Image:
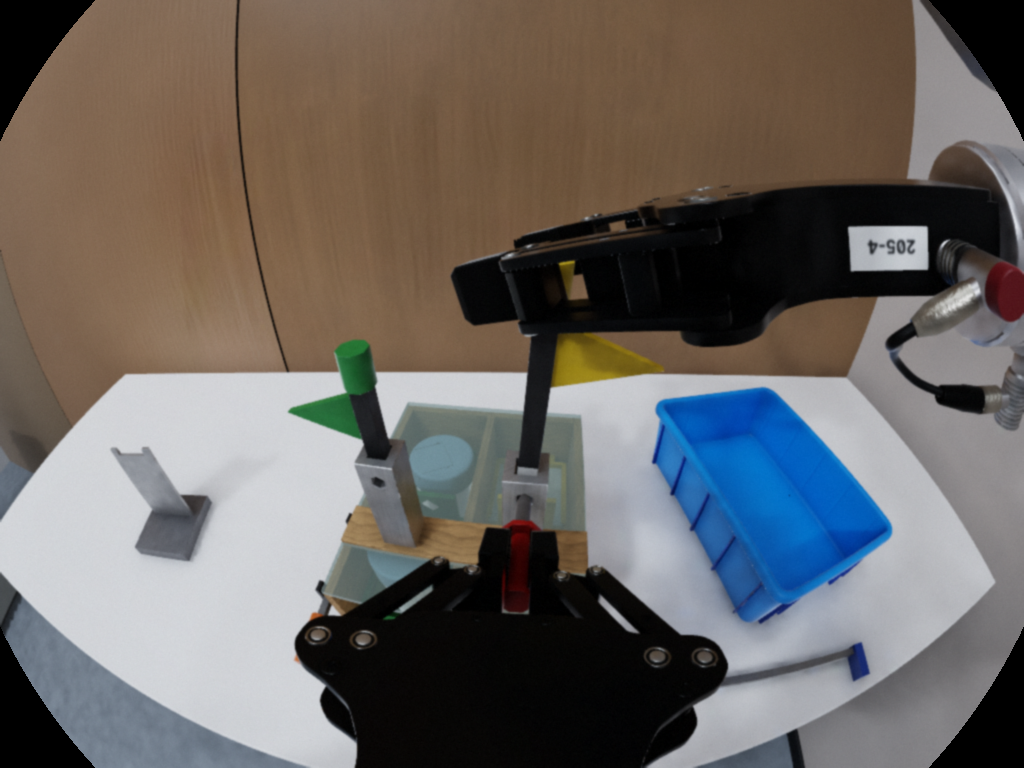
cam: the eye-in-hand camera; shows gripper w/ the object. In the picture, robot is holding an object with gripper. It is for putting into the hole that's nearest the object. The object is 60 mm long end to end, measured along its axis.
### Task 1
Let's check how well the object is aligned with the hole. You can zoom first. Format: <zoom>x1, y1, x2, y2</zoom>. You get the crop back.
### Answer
<zoom>460, 450, 560, 550</zoom>
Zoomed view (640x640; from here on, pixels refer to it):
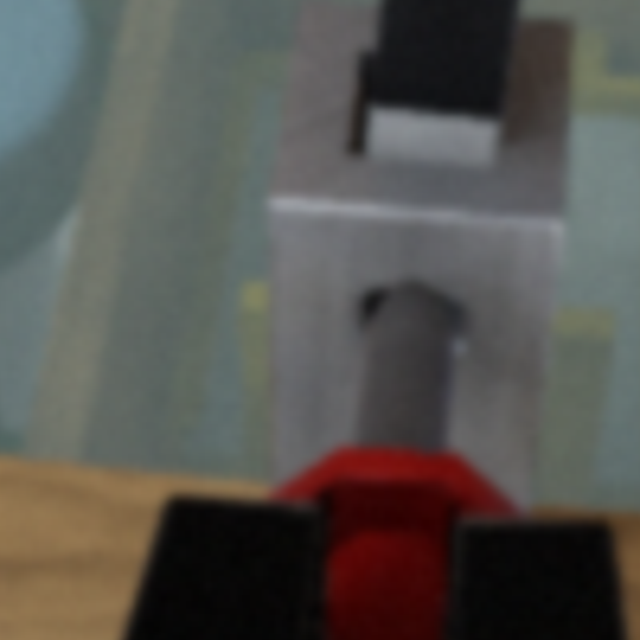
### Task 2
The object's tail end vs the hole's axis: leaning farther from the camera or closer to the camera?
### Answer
Closer
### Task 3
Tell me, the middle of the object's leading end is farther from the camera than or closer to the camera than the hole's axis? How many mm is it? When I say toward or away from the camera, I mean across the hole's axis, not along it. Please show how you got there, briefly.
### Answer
Leading end at (412, 296), hole at (409, 323)
Gap along the axis ≈ 2.8 mm
Pushed straight in, it lands at (415, 264)
Its miss has a component of 59.3 px closer to the camera
Scale that way ≈ 9.0 px/mm
Offset = 59.3 / 9.0 = 6.6 mm
=> 6.6 mm closer
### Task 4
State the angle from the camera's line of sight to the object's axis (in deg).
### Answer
35
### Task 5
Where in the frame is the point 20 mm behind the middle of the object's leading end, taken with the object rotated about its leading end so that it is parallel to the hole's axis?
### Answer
(386, 538)
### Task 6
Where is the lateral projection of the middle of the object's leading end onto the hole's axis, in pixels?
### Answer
(406, 355)
